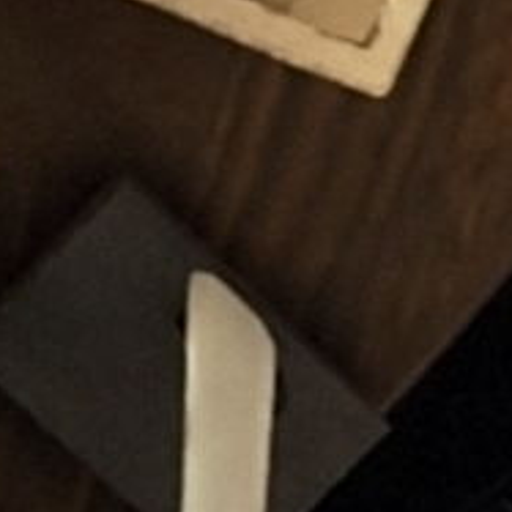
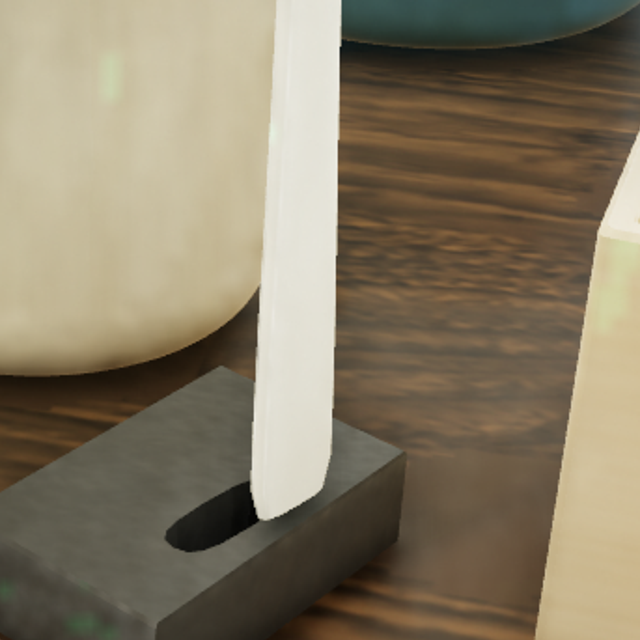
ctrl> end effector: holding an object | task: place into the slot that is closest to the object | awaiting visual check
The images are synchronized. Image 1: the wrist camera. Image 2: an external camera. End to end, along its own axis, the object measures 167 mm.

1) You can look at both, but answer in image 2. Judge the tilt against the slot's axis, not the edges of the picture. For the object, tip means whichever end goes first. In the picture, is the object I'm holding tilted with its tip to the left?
No
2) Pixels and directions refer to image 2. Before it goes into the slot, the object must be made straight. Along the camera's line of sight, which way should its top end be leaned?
Toward the camera
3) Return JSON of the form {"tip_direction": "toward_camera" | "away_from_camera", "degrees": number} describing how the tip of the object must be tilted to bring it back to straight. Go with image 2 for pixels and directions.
{"tip_direction": "away_from_camera", "degrees": 5}
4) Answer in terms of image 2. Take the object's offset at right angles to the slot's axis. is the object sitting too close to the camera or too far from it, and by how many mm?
too far from the camera, 1 mm
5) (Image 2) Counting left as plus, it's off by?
-8 mm
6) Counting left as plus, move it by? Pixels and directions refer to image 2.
8 mm
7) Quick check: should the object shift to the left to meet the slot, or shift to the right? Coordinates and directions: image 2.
It should shift to the left.
